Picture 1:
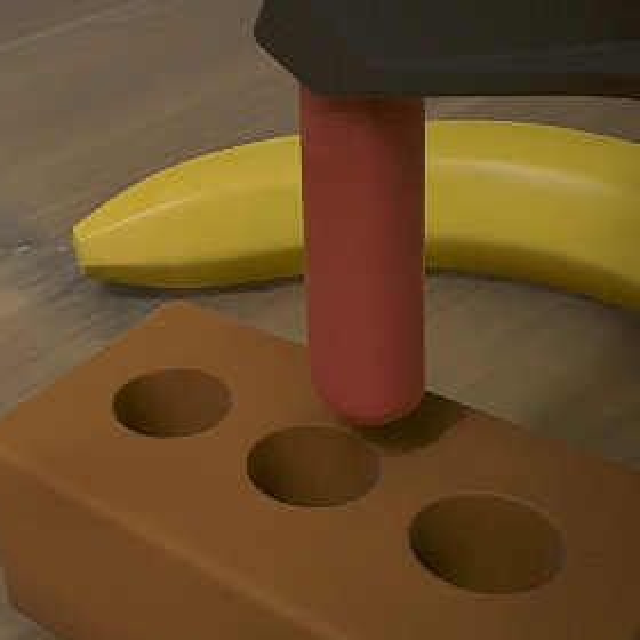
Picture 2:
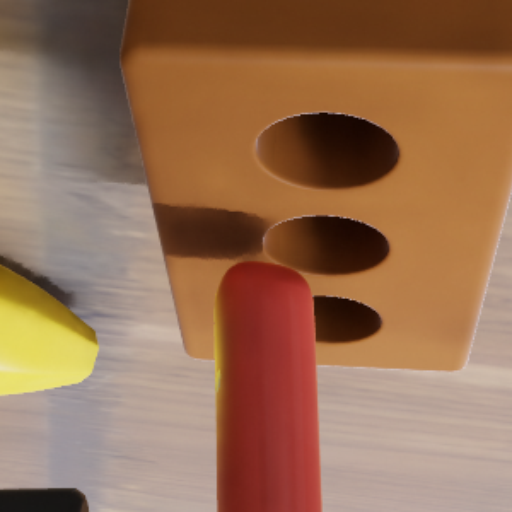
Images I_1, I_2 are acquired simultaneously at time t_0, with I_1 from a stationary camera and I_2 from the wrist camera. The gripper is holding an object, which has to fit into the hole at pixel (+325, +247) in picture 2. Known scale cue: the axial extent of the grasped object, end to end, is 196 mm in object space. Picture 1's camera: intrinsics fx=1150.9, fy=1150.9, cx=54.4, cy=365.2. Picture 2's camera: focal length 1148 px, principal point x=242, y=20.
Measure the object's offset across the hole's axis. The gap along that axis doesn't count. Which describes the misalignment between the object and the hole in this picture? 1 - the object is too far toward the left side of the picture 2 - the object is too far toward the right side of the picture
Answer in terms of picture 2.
1

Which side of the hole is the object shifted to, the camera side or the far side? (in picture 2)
The camera side, 2.6 mm.

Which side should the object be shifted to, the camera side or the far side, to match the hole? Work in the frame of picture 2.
The far side, 2.6 mm.

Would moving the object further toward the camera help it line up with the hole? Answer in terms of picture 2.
No
